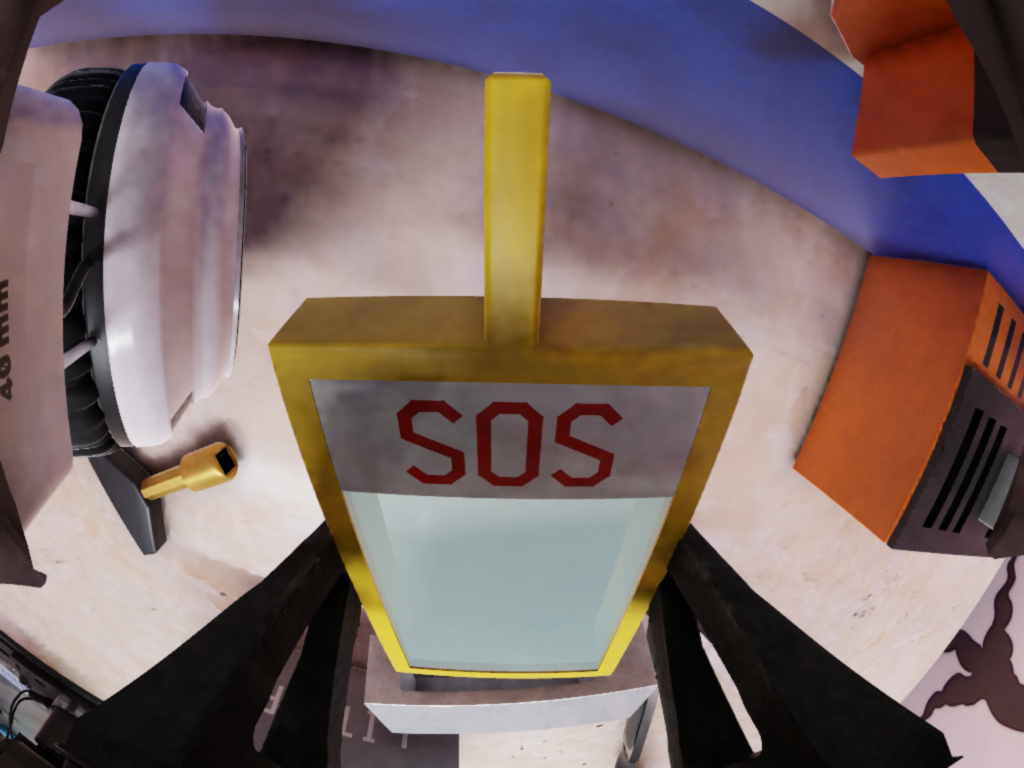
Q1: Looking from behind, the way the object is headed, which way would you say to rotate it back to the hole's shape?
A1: Counterclockwise.

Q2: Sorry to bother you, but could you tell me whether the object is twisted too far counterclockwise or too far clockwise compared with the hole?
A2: Clockwise

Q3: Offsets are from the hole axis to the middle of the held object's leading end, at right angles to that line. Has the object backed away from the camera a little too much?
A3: No

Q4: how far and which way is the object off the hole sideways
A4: 2.7 mm right

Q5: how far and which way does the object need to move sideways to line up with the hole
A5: 2.7 mm left
